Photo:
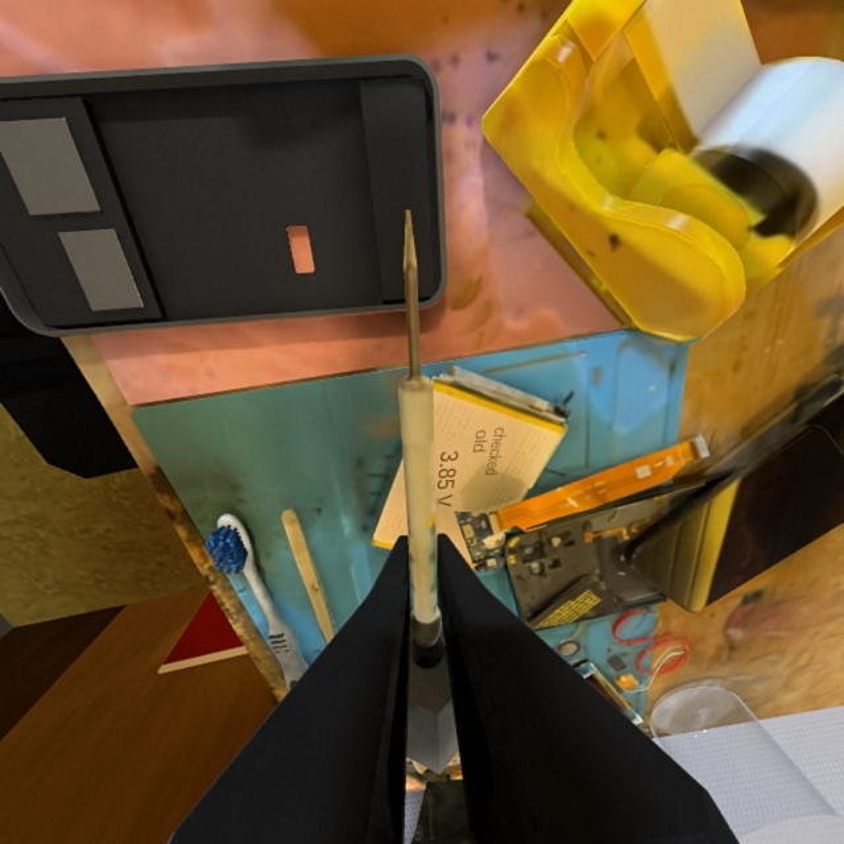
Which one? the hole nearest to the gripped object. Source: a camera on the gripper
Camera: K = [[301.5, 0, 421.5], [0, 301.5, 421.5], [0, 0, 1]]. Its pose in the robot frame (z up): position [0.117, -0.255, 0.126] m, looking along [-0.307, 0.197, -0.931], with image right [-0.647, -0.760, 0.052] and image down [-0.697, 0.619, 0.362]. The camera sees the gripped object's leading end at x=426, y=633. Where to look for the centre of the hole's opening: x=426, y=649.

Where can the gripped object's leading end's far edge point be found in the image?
x=425, y=620
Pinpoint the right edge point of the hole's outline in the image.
x=444, y=647
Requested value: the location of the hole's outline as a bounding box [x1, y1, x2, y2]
[409, 631, 444, 668]
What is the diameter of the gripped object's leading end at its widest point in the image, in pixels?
28
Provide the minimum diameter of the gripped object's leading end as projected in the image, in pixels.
26
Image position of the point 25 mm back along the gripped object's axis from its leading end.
x=424, y=589
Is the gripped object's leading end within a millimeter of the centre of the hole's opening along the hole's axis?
no
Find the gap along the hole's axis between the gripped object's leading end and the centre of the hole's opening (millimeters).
26
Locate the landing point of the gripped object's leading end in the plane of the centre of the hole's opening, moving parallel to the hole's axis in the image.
x=428, y=676
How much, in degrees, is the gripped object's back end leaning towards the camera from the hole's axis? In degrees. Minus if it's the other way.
+4
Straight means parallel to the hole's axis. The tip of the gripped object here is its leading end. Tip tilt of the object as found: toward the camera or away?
As found, the tip is tilted 4° away from the camera.
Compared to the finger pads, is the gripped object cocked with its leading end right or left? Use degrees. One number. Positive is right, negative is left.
+1
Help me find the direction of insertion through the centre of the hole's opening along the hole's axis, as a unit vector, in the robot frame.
[-0.79, 0.62, 0.00]
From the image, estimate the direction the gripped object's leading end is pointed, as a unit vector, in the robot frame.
[-0.78, 0.62, -0.07]
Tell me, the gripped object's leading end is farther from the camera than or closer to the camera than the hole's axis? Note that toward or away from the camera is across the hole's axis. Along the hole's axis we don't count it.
closer
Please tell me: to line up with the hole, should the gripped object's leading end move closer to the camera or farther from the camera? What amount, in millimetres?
11 mm farther
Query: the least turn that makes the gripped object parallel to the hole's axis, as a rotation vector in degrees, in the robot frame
[2, 3, 0]
